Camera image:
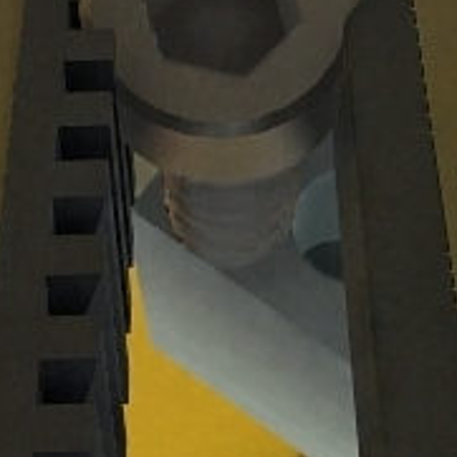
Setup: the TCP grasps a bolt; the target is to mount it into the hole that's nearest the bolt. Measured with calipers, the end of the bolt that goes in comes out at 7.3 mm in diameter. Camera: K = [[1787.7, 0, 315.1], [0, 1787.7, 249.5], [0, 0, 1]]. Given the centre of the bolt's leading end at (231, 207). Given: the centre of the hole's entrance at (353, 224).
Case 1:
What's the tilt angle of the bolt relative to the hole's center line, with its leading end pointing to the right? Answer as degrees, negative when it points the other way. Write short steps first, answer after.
Leading end at (231, 207)
20 mm back along its center line: (224, 78)
If it were straight, that would be at (230, 74)
The difference has a component of 5.6 px to the left
At about 21.6 px/mm, that's 5.6 / 21.6 = 0.3 mm
Its rear end leans asin(0.3 / 20) = 1° that way, so its leading end points to the right
Answer: +1
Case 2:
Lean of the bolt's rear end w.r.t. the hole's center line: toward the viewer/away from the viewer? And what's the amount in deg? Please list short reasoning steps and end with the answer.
Leading end at (231, 207)
20 mm back along its center line: (224, 78)
If it were straight, that would be at (230, 74)
The difference has a component of 4.5 px toward the viewer
At about 20.12 px/mm, that's 4.5 / 20.12 = 0.2 mm
Its rear end leans asin(0.2 / 20) = 1° that way, so its leading end points away from the viewer
Answer: Toward, 1°
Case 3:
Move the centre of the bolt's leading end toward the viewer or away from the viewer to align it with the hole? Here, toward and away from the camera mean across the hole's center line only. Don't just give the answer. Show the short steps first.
Leading end at (231, 207), hole at (353, 224)
Gap along the axis ≈ 17.0 mm
Pushed straight in, it lands at (232, 285)
Its miss has a component of 74.4 px toward the viewer
Scale that way ≈ 14.4 px/mm
Offset = 74.4 / 14.4 = 5.2 mm
Answer: Away
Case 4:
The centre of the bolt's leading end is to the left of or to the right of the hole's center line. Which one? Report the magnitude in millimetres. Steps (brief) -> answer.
Leading end at (231, 207), hole at (353, 224)
Gap along the axis ≈ 17.0 mm
Pushed straight in, it lands at (232, 285)
Its miss has a component of 113.5 px to the left
Scale that way ≈ 15.01 px/mm
Offset = 113.5 / 15.01 = 7.6 mm
Answer: Left, 7.6 mm
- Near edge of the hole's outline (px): (347, 282)
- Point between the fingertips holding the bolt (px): (221, 54)
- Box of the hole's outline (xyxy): [292, 166, 413, 282]
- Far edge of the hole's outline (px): (358, 166)
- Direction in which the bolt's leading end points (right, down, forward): [-0.03, 0.27, 0.96]
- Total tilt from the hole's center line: 1°
